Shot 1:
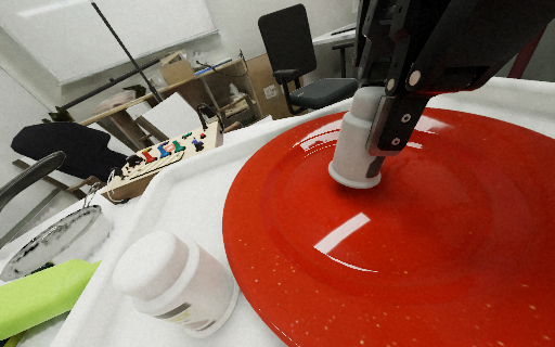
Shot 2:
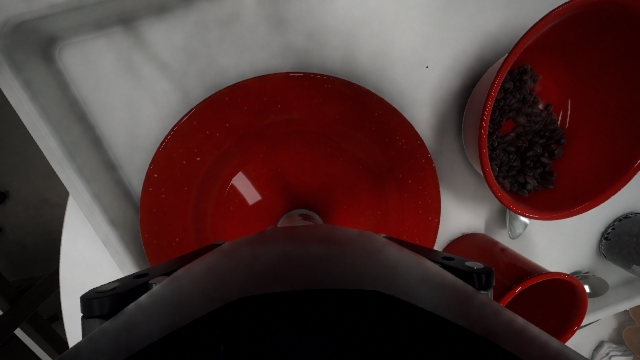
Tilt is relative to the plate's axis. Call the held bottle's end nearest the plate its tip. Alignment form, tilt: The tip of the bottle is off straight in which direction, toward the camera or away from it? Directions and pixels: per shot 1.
The tip is off straight by 6° toward the camera.

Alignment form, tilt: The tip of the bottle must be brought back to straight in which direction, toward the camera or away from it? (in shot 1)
The tip must be brought back 6° away from the camera.

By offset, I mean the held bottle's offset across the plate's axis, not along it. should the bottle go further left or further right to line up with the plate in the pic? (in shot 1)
further right

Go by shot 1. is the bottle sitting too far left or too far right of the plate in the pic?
too far left

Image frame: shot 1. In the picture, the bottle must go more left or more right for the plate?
More right

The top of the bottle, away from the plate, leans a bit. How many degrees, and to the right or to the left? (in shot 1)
14° to the right
